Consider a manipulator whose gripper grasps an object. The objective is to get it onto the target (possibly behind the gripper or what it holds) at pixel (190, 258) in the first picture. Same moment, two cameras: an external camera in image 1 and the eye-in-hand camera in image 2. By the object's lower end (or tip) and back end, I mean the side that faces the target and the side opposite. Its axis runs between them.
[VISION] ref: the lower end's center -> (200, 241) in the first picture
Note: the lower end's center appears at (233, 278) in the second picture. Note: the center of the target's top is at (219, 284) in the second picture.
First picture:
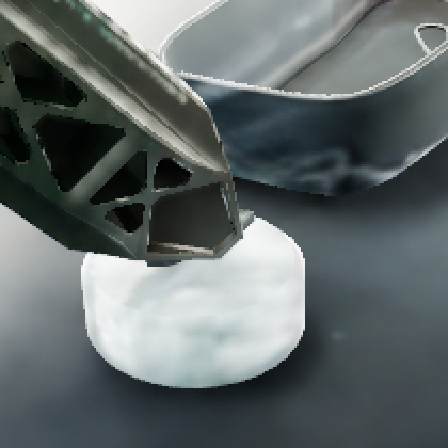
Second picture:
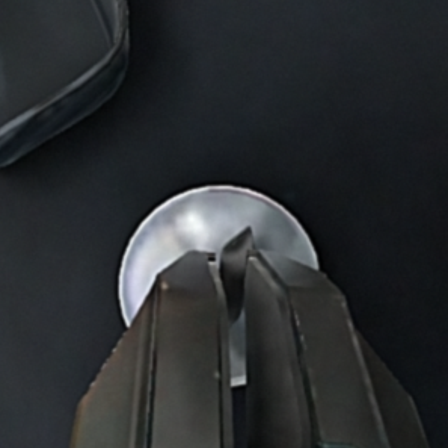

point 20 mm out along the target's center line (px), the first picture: (184, 153)
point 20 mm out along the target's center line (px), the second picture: (214, 273)
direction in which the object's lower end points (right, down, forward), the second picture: [0.02, -0.13, 0.99]
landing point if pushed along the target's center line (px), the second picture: (233, 280)
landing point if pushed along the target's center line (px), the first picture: (201, 264)

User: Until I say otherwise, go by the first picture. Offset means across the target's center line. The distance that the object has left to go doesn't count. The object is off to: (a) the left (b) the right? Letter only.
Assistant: b

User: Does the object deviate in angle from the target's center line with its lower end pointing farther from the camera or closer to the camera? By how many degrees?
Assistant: farther, 14 deg

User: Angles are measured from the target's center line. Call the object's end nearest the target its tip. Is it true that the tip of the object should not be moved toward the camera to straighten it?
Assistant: No

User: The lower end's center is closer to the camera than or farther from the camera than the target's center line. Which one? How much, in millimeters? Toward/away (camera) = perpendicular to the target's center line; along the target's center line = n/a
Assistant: closer, 2.0 mm

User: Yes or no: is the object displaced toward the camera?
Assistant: Yes
